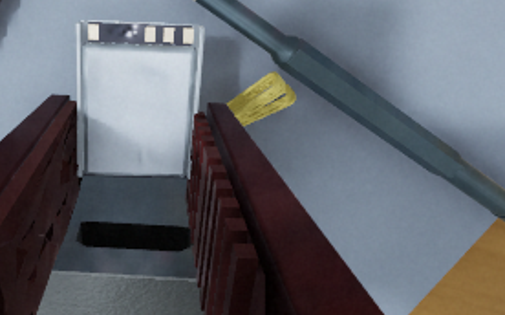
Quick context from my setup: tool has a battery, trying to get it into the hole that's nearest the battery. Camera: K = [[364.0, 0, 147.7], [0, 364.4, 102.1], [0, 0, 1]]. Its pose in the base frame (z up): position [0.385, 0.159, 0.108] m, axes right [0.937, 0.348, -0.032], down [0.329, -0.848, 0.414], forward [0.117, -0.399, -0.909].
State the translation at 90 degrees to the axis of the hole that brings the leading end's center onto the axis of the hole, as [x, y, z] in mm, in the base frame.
[-0.1, 0.0, -4.8]
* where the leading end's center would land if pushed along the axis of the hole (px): [133, 251]
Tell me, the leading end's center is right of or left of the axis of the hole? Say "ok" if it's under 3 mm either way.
ok
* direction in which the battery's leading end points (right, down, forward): [-0.04, 0.96, 0.28]
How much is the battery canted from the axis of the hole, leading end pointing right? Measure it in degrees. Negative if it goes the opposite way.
0
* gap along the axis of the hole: 21.0 mm
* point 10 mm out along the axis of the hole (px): [135, 203]
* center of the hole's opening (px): [134, 236]
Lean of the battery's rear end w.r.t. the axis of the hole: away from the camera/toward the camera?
away
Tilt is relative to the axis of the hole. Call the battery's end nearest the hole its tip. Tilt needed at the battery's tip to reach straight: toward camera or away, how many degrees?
Away, 9°
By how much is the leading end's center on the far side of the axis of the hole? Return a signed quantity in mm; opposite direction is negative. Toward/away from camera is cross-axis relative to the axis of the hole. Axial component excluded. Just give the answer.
-4.8
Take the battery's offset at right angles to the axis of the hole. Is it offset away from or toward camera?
Toward
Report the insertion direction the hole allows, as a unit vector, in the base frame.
[0.31, -0.95, 0.00]
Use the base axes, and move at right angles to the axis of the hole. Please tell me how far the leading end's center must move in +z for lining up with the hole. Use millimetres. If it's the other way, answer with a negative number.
-4.8
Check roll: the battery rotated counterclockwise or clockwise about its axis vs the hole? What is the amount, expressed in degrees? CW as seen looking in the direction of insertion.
counterclockwise, 3°
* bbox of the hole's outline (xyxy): [74, 220, 191, 252]
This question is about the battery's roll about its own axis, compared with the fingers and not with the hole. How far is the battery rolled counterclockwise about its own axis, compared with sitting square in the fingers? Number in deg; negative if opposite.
+2
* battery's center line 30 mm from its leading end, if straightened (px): [139, 32]
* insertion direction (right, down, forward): [-0.04, 0.91, 0.42]
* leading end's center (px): [135, 176]
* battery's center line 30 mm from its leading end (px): [140, 28]
